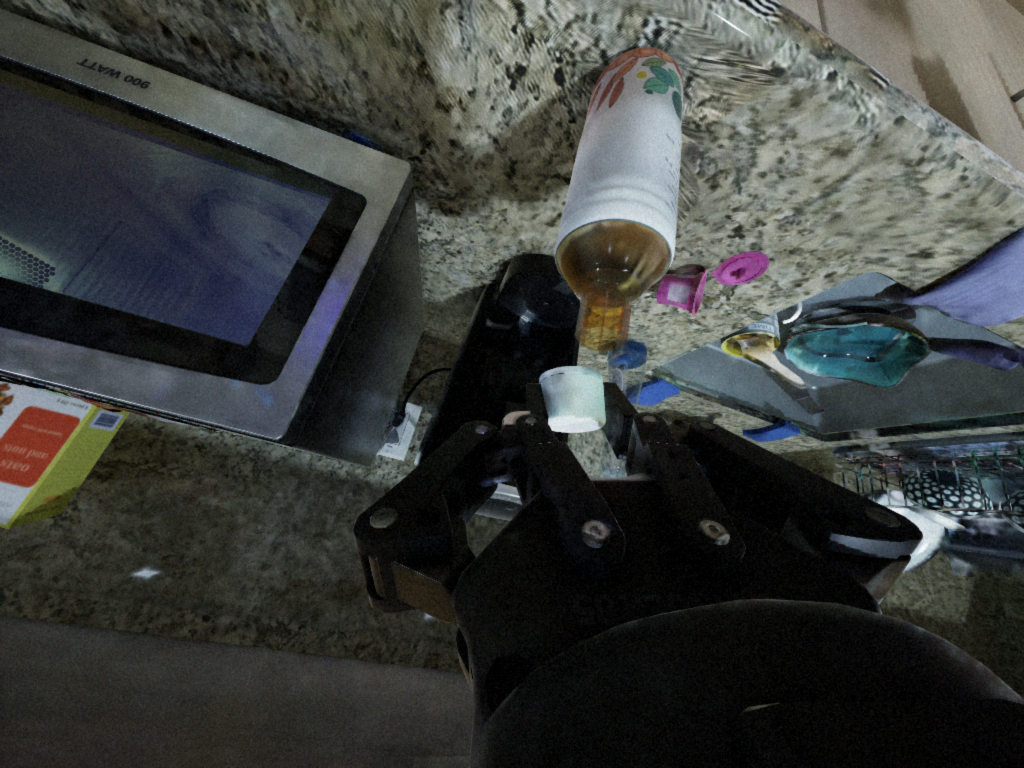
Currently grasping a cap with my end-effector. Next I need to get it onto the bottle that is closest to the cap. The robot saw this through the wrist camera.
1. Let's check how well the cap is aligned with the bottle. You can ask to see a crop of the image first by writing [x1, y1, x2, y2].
[480, 300, 660, 480]
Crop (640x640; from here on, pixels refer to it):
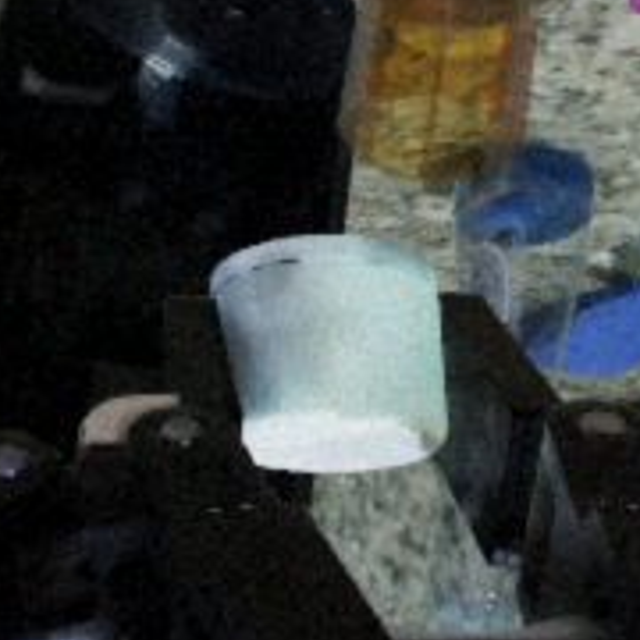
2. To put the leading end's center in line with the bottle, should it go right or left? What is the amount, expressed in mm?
11.7 mm right
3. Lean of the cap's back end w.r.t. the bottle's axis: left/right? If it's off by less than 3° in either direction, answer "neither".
right
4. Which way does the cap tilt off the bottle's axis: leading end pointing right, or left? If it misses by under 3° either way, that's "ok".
left
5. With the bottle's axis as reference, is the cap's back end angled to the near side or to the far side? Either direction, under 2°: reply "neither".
neither
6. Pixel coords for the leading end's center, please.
(321, 279)
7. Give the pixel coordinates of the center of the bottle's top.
(428, 139)
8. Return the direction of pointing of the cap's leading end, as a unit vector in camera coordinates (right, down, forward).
[0.05, -0.92, 0.38]
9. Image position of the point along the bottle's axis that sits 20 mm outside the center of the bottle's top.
(409, 262)
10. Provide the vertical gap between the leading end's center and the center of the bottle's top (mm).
24.2
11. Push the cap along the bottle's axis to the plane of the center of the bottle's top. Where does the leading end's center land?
(347, 133)
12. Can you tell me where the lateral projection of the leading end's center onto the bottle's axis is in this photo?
(405, 289)
